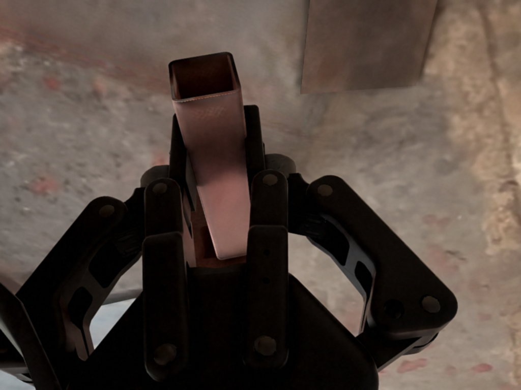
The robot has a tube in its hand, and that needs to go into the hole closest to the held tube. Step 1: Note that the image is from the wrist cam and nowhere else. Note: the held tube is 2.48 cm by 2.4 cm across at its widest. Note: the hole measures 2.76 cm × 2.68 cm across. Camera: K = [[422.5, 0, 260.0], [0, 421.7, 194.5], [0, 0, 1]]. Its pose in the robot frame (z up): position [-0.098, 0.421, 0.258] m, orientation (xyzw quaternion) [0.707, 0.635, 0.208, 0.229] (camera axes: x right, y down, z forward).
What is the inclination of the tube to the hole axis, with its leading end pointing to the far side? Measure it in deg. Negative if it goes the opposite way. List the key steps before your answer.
If it were straight, the tube would be seen about 49° from end-on
It's seen about 33° from end-on
Its back end leans 49 - 33 = 16° to the near side, so its leading end points to the far side
So: 16

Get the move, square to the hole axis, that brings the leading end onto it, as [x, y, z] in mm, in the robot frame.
[0.0, -9.7, -4.2]

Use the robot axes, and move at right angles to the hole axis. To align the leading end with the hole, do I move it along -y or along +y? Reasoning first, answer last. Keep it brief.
Move right ≈ -8.7 mm, along [0.00, 0.98, -0.19]
Move to the far side ≈ 6.0 mm, along [0.00, -0.19, -0.98]
y: -8.7 × 0.98 + 6.0 × -0.19 = -9.7 mm
So: -y

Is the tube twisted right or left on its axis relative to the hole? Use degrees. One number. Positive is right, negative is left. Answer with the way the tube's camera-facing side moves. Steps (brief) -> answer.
Across its leading end, its midline runs from (214, 241) to (257, 233)
Matched to the hole, that would run from (214, 238) to (257, 236)
So it's rolled about 10° right
So: 10

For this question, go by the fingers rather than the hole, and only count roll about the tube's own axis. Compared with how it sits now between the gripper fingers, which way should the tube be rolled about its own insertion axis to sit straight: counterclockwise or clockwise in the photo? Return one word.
clockwise

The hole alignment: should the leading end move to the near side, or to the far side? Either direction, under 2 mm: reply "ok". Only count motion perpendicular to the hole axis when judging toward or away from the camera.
Far side

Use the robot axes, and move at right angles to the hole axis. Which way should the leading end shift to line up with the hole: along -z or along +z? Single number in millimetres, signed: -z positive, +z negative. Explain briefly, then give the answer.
Move right ≈ -8.7 mm, along [0.00, 0.98, -0.19]
Move to the far side ≈ 6.0 mm, along [0.00, -0.19, -0.98]
z: -8.7 × -0.19 + 6.0 × -0.98 = -4.2 mm
So: 4.2

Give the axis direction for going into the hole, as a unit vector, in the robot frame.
[1.00, 0.00, 0.00]

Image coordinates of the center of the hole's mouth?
(220, 240)

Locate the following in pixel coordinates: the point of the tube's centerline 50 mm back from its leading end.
(224, 179)

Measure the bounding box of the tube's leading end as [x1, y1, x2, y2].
[211, 215, 261, 261]

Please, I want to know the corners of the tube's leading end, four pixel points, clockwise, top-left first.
(211, 223), (253, 215), (261, 252), (217, 261)

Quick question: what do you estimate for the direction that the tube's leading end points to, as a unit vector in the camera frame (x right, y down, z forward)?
[0.06, 0.61, 0.79]

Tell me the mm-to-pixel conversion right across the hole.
1.8

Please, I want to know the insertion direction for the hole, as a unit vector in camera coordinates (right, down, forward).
[0.11, 0.80, 0.59]

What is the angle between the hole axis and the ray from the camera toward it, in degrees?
49°

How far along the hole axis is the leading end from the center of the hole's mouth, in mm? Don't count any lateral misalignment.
4.8 mm

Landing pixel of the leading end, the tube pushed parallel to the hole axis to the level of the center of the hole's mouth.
(237, 243)

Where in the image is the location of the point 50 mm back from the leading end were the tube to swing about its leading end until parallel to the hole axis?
(221, 160)
